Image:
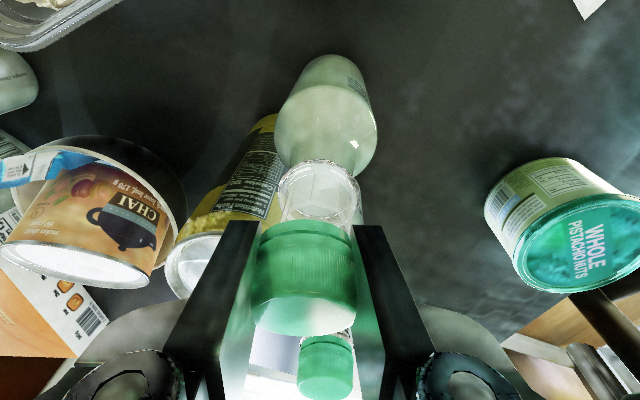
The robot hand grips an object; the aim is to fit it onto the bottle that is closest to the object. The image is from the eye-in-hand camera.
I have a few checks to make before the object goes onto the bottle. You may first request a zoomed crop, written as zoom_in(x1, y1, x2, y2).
zoom_in(220, 180, 400, 360)
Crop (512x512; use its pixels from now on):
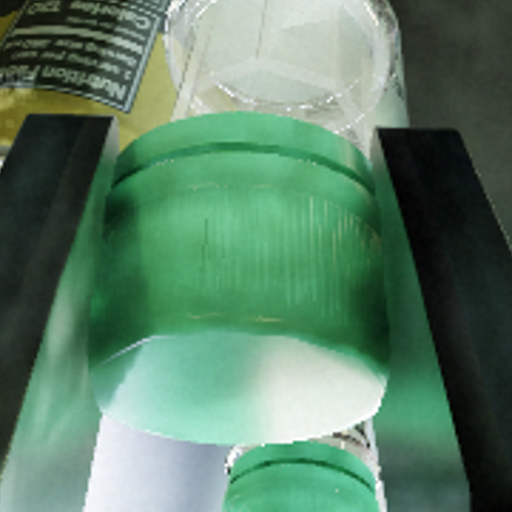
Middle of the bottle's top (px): (268, 145)
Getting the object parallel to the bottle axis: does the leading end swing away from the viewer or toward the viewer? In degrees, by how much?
Away, 13°
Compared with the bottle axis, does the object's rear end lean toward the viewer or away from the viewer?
Away
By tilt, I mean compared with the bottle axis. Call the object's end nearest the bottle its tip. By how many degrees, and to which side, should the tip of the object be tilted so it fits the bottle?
5° to the right
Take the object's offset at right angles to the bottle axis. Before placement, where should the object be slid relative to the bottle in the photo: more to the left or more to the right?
It should be slid more to the right.
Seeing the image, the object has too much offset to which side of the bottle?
The left
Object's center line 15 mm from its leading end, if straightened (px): (224, 330)
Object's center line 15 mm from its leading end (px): (238, 355)
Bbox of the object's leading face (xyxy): [107, 109, 380, 263]
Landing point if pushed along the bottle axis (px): (251, 147)
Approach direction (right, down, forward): [0.06, -0.56, 0.83]
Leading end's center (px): (244, 195)
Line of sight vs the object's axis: 57°
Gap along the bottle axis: 6.9 mm
